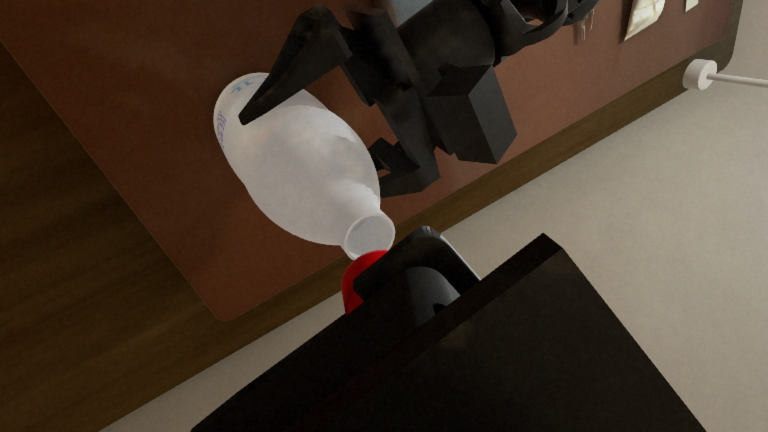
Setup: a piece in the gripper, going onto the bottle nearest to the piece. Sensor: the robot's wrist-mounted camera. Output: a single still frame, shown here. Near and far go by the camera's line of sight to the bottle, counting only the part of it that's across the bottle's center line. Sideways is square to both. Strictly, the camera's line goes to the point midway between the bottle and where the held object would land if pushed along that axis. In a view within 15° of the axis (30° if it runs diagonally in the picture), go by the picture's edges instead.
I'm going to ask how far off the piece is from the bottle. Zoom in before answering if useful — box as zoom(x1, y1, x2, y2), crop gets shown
zoom(320, 200, 470, 350)
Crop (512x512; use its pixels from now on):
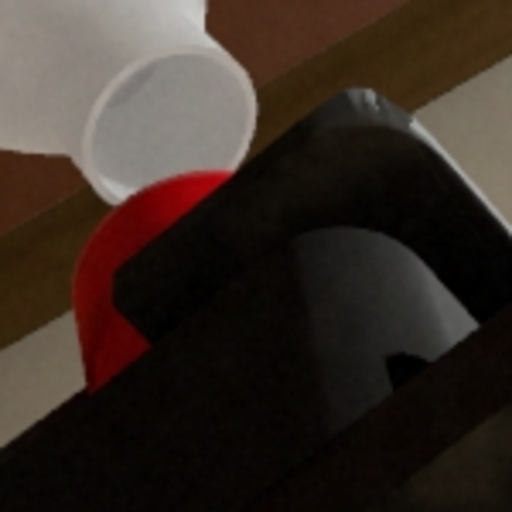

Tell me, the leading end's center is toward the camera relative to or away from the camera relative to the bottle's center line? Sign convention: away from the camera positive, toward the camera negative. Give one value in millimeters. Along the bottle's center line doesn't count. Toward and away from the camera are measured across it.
3.5

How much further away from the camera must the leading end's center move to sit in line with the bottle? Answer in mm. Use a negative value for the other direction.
-3.5

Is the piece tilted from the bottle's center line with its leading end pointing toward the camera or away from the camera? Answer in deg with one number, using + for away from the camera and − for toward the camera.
10

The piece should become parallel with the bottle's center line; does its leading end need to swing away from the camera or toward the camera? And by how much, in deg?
10 deg toward

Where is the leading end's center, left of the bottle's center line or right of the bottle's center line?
left

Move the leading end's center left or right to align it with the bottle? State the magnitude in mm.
9.0 mm right

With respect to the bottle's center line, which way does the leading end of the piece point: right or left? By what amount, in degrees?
13 deg right
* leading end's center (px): (203, 281)
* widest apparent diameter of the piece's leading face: 265 px
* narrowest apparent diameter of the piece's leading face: 213 px
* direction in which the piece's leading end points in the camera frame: [-0.17, -0.44, 0.88]
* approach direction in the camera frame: [-0.45, -0.41, 0.79]

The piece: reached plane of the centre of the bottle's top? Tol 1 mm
no
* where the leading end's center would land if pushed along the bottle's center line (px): (133, 193)
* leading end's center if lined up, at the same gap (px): (247, 214)
